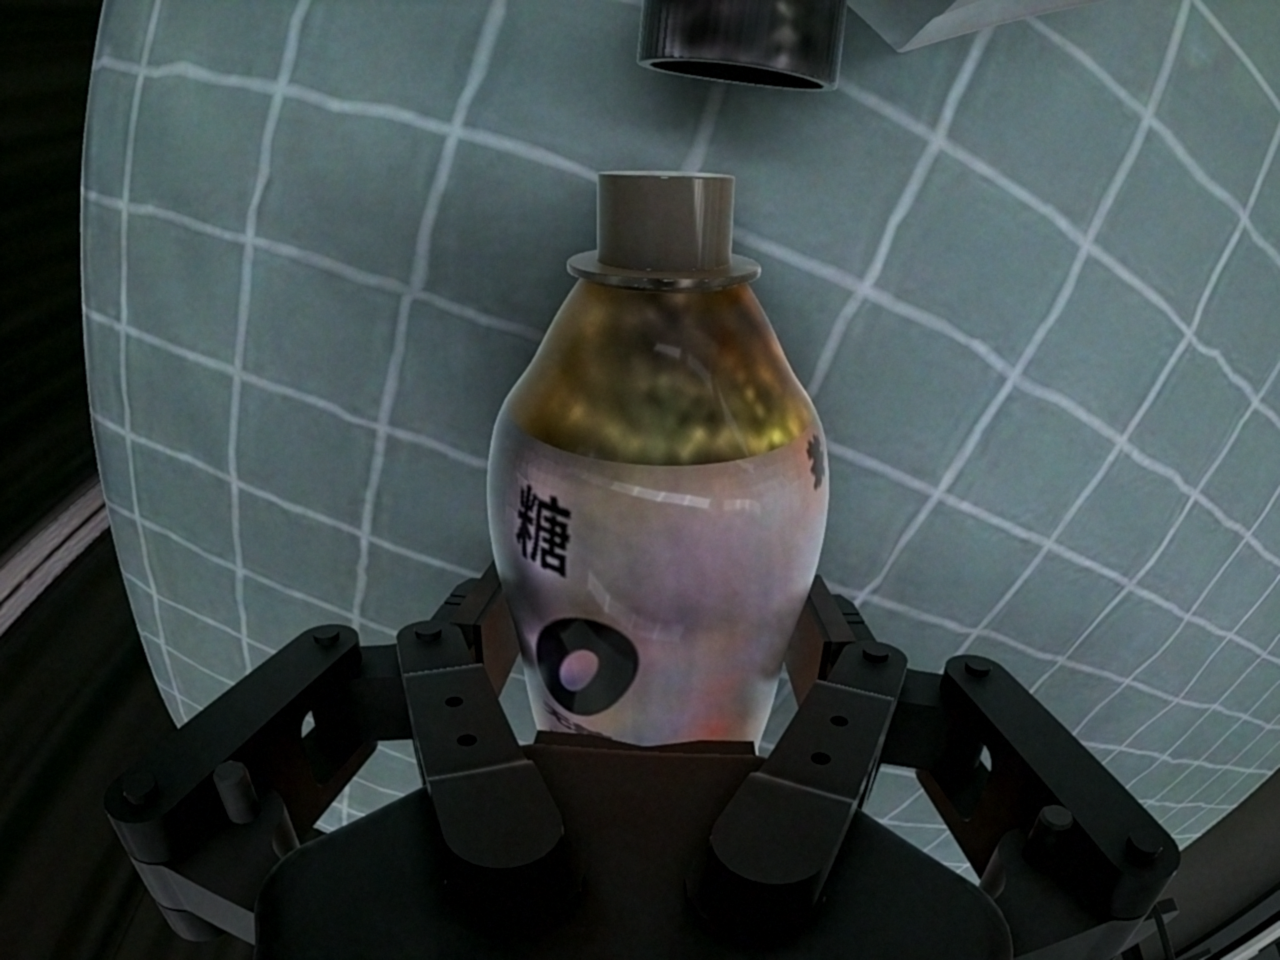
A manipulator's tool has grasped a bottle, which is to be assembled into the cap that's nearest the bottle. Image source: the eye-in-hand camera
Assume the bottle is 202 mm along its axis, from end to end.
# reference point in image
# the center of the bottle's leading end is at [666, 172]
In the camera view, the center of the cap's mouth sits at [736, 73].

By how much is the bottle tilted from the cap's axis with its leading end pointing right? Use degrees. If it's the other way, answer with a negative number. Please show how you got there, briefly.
Leading end at [666, 172]
50 mm back along its center line: [660, 449]
If it were straight, that would be at [640, 444]
The difference has a component of 20.8 px right
At about 5.33 px/mm, that's 20.8 / 5.33 = 3.9 mm
Its rear end leans asin(3.9 / 50) = 4° that way, so its leading end points left
Final answer: -4
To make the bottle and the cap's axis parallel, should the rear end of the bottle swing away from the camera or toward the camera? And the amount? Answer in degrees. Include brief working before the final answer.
Leading end at [666, 172]
50 mm back along its center line: [660, 449]
If it were straight, that would be at [640, 444]
The difference has a component of 2.9 px toward the camera
At about 2.54 px/mm, that's 2.9 / 2.54 = 1.1 mm
Its rear end leans asin(1.1 / 50) = 1° that way, so its leading end points away from the camera
Final answer: Away, 1°
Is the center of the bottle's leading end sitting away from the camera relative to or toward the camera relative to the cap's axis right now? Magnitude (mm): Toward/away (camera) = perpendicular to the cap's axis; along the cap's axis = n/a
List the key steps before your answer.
Leading end at [666, 172], cap at [736, 73]
Gap along the axis ≈ 17.8 mm
Pushed straight in, it lands at [676, 66]
Its miss has a component of 0.9 px toward the camera
Scale that way ≈ 0.62 px/mm
Offset = 0.9 / 0.62 = 1.5 mm
Final answer: Toward, 1.5 mm
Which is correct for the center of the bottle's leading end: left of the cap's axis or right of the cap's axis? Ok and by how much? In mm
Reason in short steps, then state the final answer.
Leading end at [666, 172], cap at [736, 73]
Gap along the axis ≈ 17.8 mm
Pushed straight in, it lands at [676, 66]
Its miss has a component of 61.1 px left
Scale that way ≈ 6.4 px/mm
Offset = 61.1 / 6.4 = 9.5 mm
Final answer: Left, 9.5 mm
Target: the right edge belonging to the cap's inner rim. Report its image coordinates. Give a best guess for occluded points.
[823, 87]
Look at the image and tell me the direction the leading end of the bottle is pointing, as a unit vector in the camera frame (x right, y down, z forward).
[0.01, -0.87, -0.50]
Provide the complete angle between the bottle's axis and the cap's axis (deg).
5°
